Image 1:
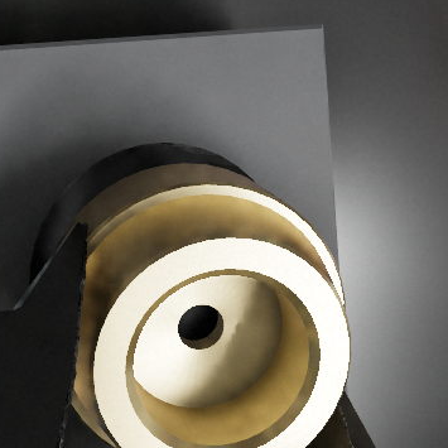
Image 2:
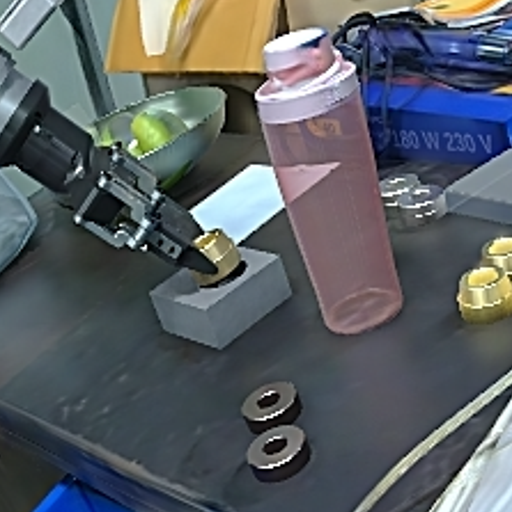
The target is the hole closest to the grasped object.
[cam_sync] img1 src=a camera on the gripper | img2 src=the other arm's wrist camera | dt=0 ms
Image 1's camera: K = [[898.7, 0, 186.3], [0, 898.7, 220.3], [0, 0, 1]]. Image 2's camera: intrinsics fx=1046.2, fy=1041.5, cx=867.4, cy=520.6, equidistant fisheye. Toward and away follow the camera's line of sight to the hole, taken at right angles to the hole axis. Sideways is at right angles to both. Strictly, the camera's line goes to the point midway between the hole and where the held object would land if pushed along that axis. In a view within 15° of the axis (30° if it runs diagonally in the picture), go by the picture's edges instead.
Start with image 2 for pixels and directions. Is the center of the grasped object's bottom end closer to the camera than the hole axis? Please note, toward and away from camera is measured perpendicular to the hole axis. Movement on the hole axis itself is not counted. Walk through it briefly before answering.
Image 2: leading end at (219, 269), hole at (222, 274)
Image 1: leading end at (181, 296), hole at (164, 277)
Let g be the gap along the axis, d the offset away from image 2's camera, and s the offset to the right in image 2
s ≈ -1.4 mm
In image 2 it looks 4.3 mm out along the axis: 0.92 g + 0.4 d = 4.3
In image 1 it looks 3.5 mm out along the axis: 0.33 g - 0.94 d - 0.13 s = 3.5
Solving: g = 5.4 mm, d = -1.6 mm
So: yes
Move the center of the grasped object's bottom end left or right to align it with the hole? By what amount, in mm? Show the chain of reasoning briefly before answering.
Leading end at (219, 269), hole at (222, 274)
Gap along the axis ≈ 5.4 mm
Pushed straight in, it lands at (221, 275)
Its miss has a component of 1.8 px left
Scale that way ≈ 1.28 px/mm
Offset = 1.8 / 1.28 = 1.4 mm
So: right, 1.4 mm
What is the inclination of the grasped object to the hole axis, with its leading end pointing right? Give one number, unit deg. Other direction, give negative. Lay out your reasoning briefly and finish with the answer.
Leading end at (219, 269)
20 mm back along its center line: (207, 248)
If it were straight, that would be at (211, 247)
The difference has a component of 4.1 px left
At about 1.3 px/mm, that's 4.1 / 1.3 = 3.2 mm
Its rear end leans asin(3.2 / 20) = 9° that way, so its leading end points right
So: +9
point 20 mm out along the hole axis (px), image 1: (207, 302)
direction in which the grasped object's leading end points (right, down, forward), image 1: [-0.20, -0.23, 0.95]
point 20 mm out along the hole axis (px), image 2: (215, 251)
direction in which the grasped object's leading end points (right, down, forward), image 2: [0.14, 0.67, 0.73]
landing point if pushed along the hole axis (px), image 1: (170, 290)
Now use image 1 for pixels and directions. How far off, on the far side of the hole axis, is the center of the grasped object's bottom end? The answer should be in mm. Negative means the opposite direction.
+1.9
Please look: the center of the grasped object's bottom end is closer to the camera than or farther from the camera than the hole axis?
farther
